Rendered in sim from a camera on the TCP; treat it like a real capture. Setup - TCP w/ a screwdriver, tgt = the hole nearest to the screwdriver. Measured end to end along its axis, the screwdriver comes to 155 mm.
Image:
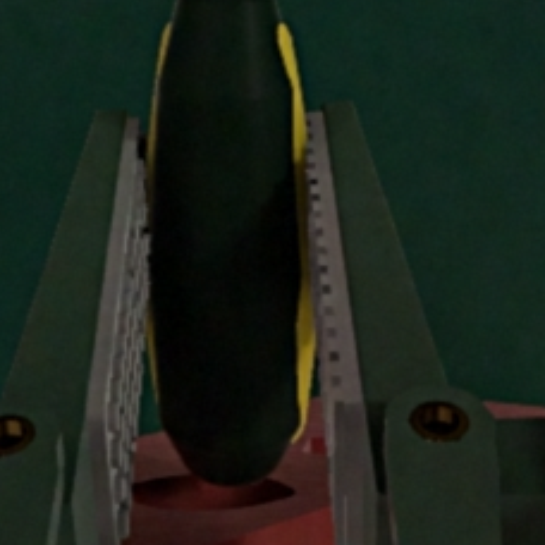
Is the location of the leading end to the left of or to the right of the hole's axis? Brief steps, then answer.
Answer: Leading end at (232, 472), hole at (206, 490)
Gap along the axis ≈ 2.4 mm
Pushed straight in, it lands at (232, 487)
Its miss has a component of 25.5 px right
Scale that way ≈ 6.39 px/mm
Offset = 25.5 / 6.39 = 4.0 mm
Answer: right

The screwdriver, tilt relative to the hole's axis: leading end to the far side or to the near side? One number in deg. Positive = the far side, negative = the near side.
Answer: +18

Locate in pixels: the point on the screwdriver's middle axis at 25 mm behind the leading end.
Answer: (230, 323)

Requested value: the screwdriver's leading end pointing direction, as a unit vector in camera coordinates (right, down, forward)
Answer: [0.01, 0.98, 0.19]

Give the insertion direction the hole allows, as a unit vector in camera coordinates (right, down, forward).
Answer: [0.02, 0.99, -0.14]

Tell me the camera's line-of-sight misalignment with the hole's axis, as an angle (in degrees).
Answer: 78

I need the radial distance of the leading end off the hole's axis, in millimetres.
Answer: 4.3
